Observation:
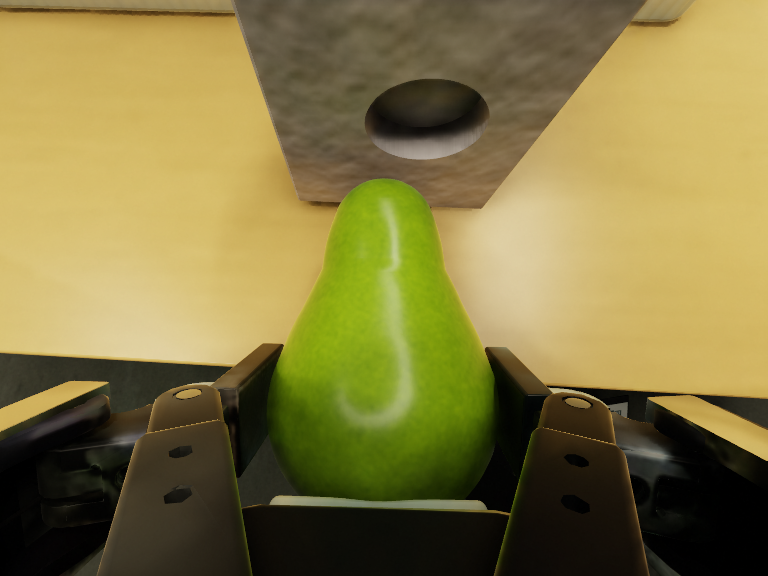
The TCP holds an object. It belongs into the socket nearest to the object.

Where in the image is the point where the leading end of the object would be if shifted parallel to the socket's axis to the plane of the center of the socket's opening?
[385, 145]

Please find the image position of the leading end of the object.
[384, 182]

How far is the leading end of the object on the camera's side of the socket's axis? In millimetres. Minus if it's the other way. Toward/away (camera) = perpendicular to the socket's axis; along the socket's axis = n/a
-10

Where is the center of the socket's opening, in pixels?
[425, 125]

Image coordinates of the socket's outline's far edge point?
[422, 159]

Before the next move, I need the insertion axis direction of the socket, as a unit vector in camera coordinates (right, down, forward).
[0.01, -0.98, 0.21]

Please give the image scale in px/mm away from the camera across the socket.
2.2

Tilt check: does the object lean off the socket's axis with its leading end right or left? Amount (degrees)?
0 degrees

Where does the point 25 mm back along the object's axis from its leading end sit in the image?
[384, 263]

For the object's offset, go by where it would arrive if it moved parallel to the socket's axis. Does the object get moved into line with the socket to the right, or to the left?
right

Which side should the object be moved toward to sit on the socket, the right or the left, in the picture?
right

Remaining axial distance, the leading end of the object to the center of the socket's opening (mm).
13 mm

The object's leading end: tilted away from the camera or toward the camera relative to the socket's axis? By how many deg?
10 degrees toward

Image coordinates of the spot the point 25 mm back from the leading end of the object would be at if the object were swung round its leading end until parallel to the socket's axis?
[383, 260]

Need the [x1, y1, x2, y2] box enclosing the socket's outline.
[364, 79, 489, 159]
